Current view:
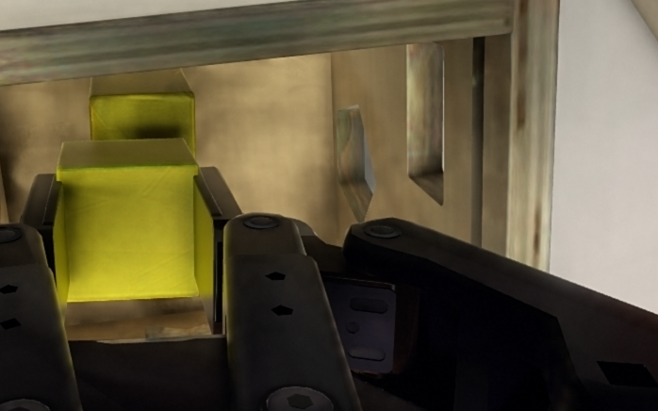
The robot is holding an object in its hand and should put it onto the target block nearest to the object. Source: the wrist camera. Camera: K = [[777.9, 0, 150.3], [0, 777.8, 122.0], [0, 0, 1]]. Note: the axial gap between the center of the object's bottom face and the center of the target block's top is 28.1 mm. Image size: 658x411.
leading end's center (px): (124, 197)
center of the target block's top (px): (143, 145)
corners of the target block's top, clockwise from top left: (88, 96), (195, 92), (197, 192), (93, 197)
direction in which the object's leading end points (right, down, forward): [-0.07, -0.18, 0.98]
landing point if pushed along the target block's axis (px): (122, 162)
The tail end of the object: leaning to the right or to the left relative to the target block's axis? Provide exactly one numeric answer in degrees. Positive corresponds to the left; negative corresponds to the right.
-1
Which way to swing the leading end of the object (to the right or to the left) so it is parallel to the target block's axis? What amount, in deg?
1° right
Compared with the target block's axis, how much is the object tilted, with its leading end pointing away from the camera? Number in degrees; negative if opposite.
4
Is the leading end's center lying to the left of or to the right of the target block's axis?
left
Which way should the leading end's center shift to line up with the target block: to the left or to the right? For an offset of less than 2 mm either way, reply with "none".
right
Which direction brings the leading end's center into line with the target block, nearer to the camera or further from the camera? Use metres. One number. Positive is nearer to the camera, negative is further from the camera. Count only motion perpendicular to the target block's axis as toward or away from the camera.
0.004
